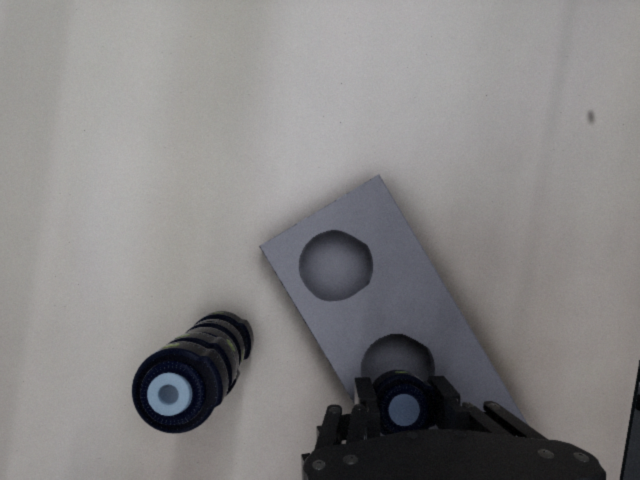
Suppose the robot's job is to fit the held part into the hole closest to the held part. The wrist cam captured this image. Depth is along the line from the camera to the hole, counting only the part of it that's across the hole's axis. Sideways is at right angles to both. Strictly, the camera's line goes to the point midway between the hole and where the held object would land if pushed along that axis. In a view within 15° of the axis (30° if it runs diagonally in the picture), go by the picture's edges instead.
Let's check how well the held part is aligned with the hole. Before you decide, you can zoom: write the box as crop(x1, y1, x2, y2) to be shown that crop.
crop(280, 240, 520, 480)
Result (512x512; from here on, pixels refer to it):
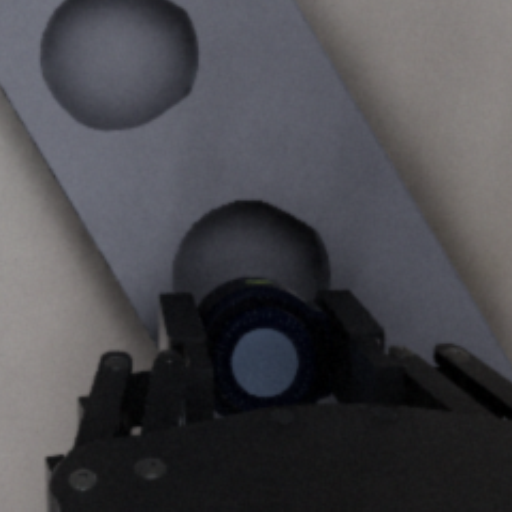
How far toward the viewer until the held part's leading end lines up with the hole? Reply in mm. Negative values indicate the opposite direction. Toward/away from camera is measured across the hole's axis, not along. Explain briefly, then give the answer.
Leading end at x=256, y=343, hole at x=251, y=275
Gap along the axis ≈ 6.6 mm
Pushed straight in, it lands at x=250, y=331
Its miss has a component of 48.2 px away from the viewer
Scale that way ≈ 4.35 px/mm
Offset = 48.2 / 4.35 = 11.1 mm
Final answer: 11.1
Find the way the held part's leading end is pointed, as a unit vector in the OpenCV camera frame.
[-0.02, 0.07, 1.00]
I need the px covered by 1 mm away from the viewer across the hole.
4.4
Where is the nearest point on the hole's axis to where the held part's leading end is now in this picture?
x=257, y=285
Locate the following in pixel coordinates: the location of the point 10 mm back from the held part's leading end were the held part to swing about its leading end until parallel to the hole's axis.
x=265, y=363
